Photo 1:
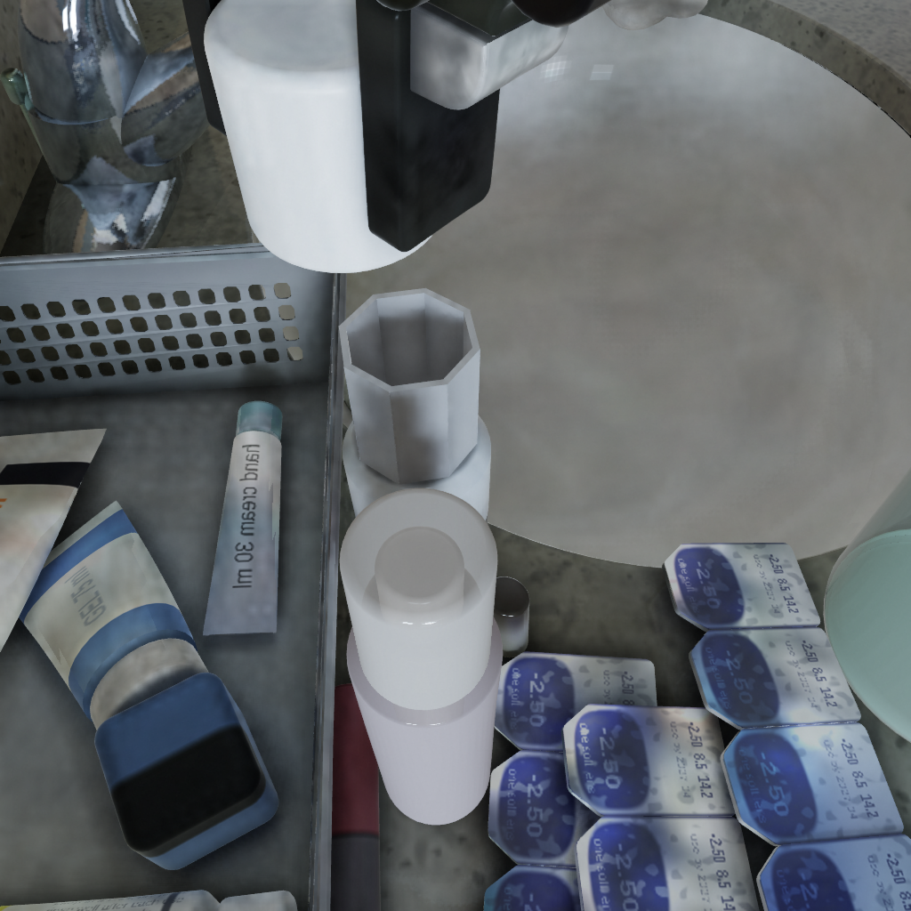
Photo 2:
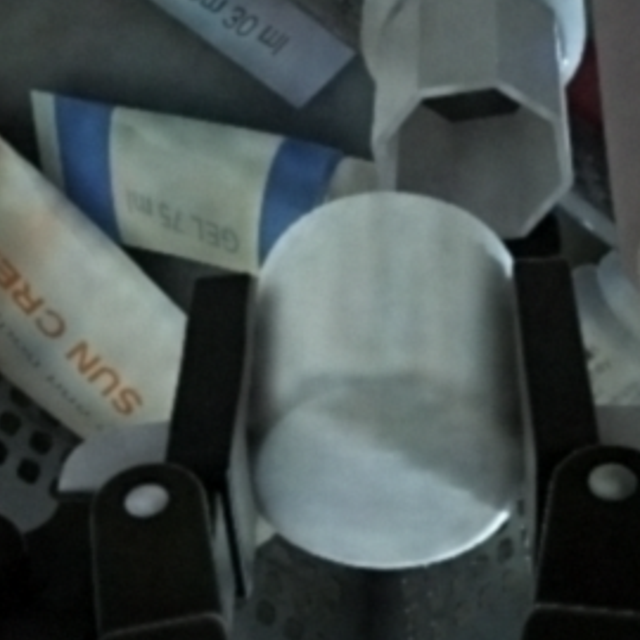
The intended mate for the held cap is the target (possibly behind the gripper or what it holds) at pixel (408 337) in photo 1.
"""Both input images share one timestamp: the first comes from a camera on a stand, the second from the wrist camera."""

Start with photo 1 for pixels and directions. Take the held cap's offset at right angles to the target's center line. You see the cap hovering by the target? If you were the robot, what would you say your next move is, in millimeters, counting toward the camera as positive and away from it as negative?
+7 mm

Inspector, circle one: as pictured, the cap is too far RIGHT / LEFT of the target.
Left
